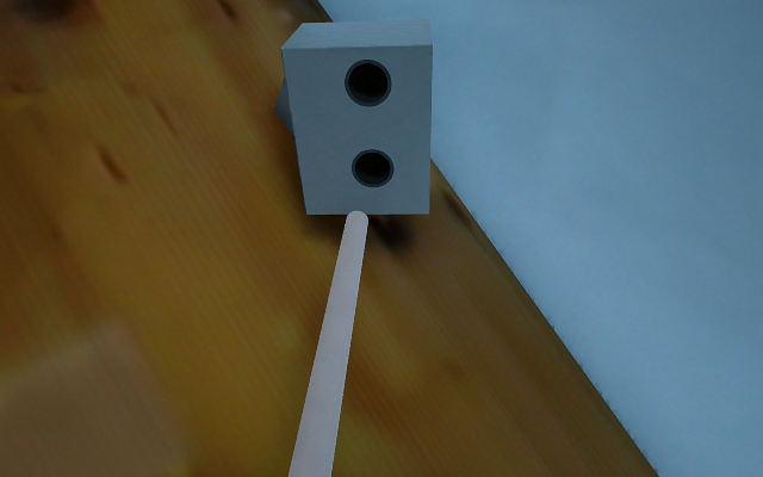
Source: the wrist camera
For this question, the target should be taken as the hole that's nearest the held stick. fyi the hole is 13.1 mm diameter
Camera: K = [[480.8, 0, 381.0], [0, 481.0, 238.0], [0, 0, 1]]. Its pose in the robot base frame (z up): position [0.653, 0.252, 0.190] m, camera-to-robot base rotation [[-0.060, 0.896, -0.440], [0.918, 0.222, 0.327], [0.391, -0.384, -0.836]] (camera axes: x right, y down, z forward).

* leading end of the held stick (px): (357, 219)
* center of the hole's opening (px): (372, 168)
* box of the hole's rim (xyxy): [354, 152, 390, 184]
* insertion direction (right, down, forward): [0.05, -0.58, 0.81]
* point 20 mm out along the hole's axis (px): (368, 196)
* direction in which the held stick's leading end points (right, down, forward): [0.05, -0.53, 0.85]
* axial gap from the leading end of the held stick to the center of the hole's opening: 27 mm
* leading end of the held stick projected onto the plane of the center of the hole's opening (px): (364, 179)

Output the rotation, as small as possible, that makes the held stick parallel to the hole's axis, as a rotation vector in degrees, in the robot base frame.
[0, 3, 1]

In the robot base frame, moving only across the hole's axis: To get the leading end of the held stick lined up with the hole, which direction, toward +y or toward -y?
+y

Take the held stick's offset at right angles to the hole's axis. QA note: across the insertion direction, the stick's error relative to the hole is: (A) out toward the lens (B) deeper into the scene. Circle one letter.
B

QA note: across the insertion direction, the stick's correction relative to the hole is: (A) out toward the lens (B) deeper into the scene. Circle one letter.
A

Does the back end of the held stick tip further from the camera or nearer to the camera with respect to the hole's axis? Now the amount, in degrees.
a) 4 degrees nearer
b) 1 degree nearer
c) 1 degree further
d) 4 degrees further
a

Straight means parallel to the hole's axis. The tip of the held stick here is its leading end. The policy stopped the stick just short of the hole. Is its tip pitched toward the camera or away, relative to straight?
Its tip is pitched away from the camera.

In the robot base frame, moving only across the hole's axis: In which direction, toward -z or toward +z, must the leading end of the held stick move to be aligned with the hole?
+z

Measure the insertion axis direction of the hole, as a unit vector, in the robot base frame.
[-0.88, 0.19, -0.44]
